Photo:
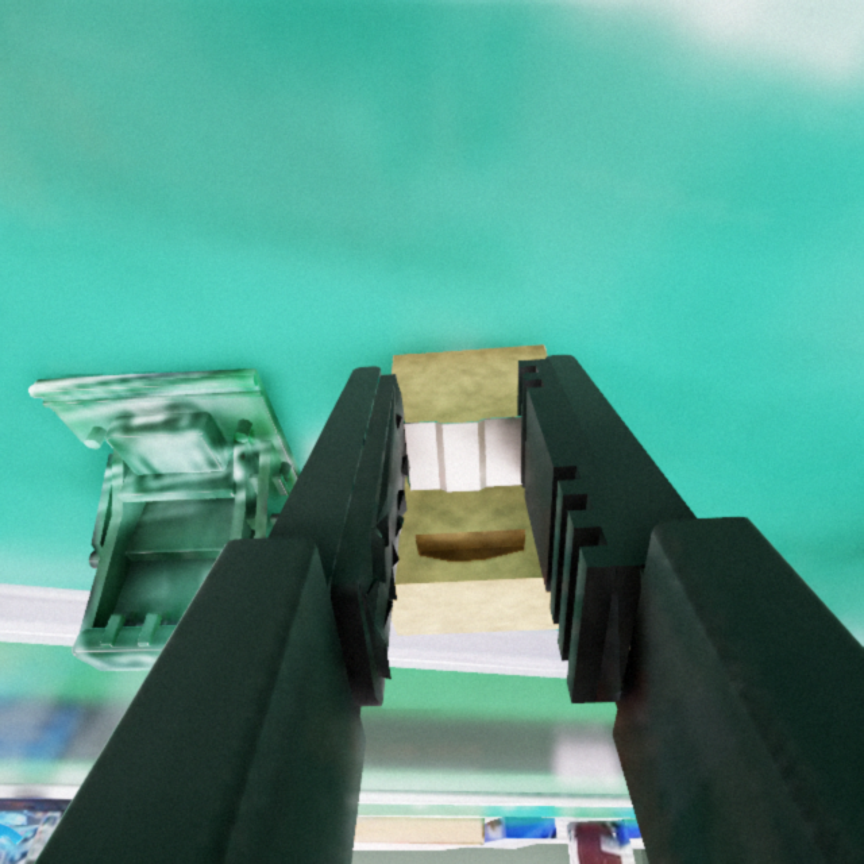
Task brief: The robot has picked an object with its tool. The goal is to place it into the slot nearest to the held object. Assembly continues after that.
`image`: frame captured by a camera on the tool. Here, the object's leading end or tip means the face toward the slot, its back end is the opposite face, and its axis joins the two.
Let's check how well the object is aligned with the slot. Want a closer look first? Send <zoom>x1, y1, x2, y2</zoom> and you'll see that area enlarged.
<zoom>330, 370, 580, 620</zoom>
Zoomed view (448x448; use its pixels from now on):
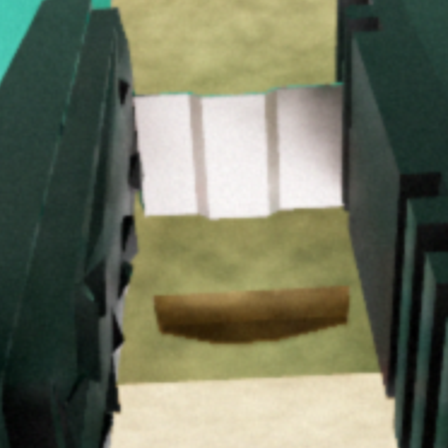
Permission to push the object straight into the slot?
No. Swing the object's back end 25° towards the camera, pivoting on its leading end. Move the object 0.2 cm away from the camera. Then push it straight in.
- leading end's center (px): (248,206)
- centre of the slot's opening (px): (252,316)
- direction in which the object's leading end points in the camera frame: [0.07, 0.91, 0.41]
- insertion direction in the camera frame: [0.08, 0.65, 0.75]
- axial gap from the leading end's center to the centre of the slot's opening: 2.1 cm
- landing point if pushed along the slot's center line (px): (254,331)
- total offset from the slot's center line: 0.2 cm
